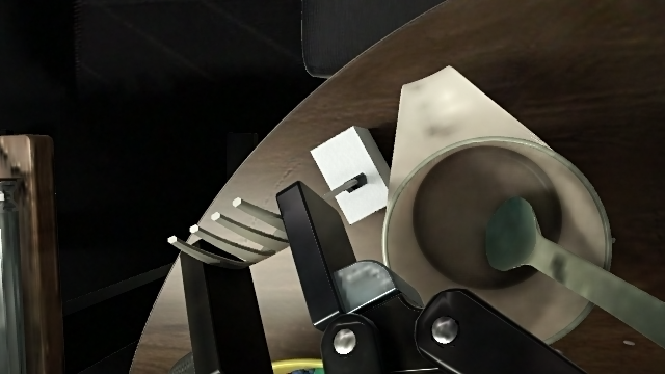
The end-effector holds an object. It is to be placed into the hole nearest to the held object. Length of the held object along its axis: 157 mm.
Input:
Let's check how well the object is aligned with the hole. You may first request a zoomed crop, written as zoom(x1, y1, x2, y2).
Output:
zoom(280, 120, 390, 230)
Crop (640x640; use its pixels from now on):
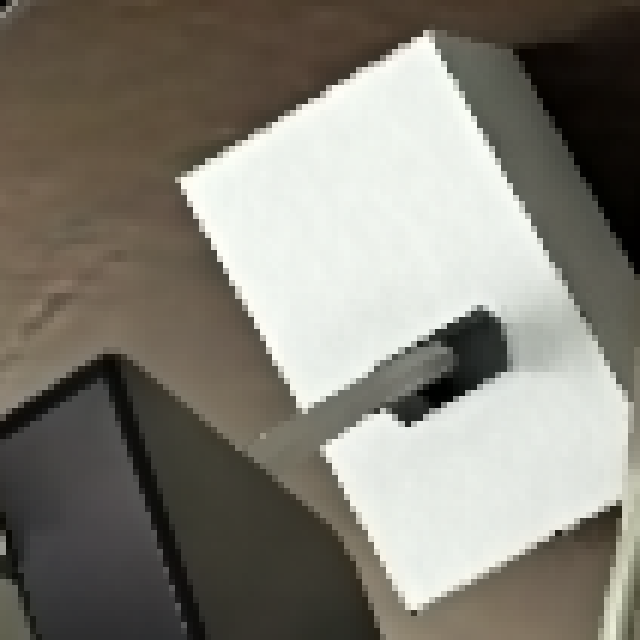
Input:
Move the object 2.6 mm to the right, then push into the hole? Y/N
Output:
No. Tilt the object's rear end 2° to the left and 3° toward the top of the picture, pivoting on its leading end. Then make that move, and guide it straight in.
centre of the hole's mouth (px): [442, 367]
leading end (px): [406, 379]
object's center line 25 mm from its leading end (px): [350, 414]
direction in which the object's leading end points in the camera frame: [0.20, -0.11, 0.97]
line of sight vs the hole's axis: 12°
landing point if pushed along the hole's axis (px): [413, 377]
